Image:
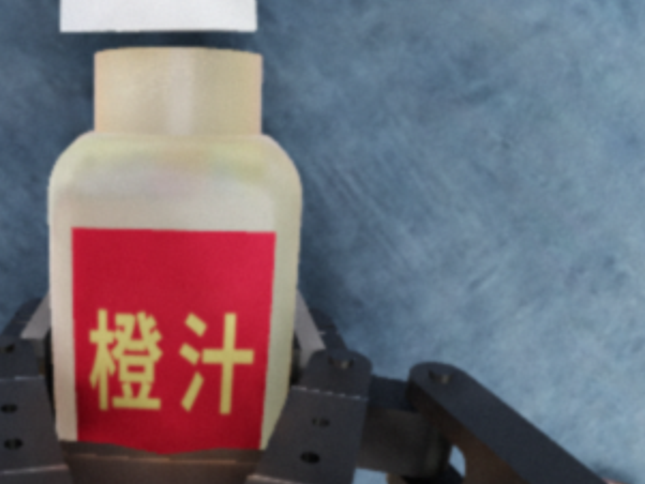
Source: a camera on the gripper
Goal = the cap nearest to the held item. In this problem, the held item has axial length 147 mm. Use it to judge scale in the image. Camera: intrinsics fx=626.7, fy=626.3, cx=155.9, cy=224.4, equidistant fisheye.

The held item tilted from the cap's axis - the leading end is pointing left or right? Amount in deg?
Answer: 1° right
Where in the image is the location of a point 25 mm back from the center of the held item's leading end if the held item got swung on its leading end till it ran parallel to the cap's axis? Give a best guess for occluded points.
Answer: [178, 170]
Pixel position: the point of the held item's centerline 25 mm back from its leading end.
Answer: [176, 173]
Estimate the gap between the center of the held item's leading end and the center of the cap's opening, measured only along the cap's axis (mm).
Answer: 5.4
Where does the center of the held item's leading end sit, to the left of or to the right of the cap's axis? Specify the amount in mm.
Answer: 4.1 mm right
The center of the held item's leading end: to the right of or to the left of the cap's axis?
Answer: right
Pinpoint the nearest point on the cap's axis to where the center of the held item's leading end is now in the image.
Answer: [158, 56]
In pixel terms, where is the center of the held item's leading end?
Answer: [178, 55]
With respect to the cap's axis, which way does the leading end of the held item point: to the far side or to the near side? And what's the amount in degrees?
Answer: 7° to the far side
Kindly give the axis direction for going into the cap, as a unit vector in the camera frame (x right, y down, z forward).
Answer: [-0.01, -0.95, -0.30]
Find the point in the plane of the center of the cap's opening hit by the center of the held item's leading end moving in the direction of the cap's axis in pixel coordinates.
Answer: [178, 29]
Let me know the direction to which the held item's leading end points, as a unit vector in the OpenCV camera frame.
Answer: [0.01, -0.98, -0.18]
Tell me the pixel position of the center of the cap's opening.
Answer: [158, 29]
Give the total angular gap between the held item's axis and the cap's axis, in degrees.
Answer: 7
